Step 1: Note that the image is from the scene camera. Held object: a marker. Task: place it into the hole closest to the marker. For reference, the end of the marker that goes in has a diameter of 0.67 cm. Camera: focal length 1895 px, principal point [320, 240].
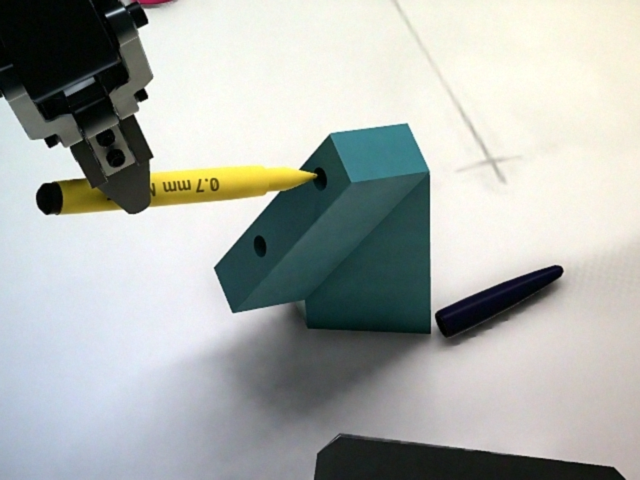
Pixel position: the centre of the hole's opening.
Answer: [319, 179]
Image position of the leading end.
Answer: [317, 175]
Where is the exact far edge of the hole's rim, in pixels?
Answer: [313, 180]
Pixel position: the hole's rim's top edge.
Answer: [318, 167]
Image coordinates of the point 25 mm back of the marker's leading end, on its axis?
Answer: [252, 181]
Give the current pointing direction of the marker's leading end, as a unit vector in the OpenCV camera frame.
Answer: [0.83, -0.09, 0.55]
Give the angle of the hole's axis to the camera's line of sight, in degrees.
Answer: 55
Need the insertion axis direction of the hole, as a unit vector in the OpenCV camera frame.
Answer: [0.81, -0.14, 0.57]
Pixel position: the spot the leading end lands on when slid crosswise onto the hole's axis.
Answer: [316, 179]
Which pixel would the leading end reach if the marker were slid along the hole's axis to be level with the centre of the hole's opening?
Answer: [321, 175]
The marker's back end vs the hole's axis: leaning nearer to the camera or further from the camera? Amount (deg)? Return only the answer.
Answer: 1° further
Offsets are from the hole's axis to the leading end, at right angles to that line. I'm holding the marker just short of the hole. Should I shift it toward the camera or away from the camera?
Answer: I should shift it away from the camera.
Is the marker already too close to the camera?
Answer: Yes
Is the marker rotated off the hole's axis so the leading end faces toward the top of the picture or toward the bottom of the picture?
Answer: Down
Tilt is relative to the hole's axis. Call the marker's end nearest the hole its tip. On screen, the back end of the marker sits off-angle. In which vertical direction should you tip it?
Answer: Down
